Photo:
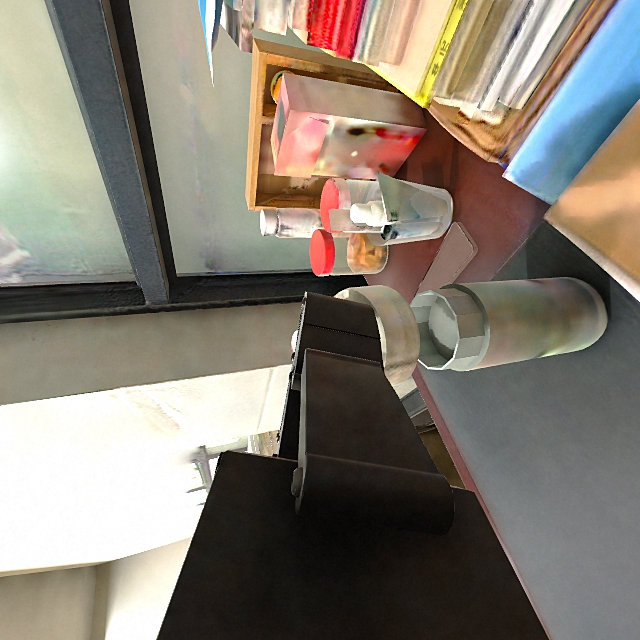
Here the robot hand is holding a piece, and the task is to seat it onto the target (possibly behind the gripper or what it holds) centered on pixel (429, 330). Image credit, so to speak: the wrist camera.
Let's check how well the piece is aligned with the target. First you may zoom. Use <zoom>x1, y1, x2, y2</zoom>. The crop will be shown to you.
<zoom>310, 240, 530, 460</zoom>
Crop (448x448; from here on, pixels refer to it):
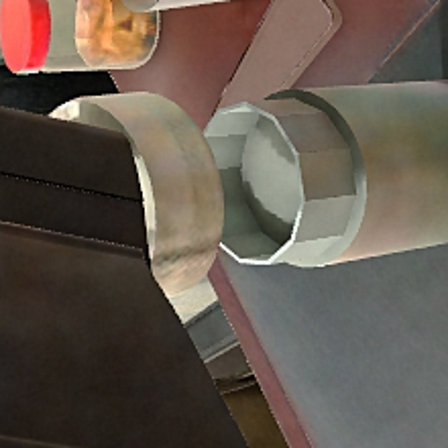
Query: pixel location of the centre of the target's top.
(242, 184)
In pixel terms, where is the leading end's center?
(142, 195)
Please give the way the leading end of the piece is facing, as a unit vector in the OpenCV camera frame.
[0.85, -0.10, 0.52]
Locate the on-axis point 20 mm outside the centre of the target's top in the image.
(191, 190)
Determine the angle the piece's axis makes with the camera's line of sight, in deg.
48
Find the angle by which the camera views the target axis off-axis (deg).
52
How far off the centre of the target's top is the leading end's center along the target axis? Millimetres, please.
44.0 mm
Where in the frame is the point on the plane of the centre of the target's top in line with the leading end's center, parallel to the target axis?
(261, 181)
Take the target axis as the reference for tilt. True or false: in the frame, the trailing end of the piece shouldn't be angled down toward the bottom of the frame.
True
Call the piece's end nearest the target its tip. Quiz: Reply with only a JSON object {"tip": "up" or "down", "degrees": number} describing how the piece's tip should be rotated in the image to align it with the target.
{"tip": "down", "degrees": 2}
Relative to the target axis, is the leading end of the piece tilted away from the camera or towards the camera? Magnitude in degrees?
11° away
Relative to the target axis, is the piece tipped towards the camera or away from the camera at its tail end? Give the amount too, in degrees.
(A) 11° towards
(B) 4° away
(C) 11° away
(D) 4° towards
A
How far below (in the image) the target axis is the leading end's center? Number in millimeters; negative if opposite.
-0.3
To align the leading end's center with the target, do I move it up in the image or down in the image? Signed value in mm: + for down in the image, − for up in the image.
0.3
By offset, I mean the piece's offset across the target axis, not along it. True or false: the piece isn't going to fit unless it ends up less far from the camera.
False
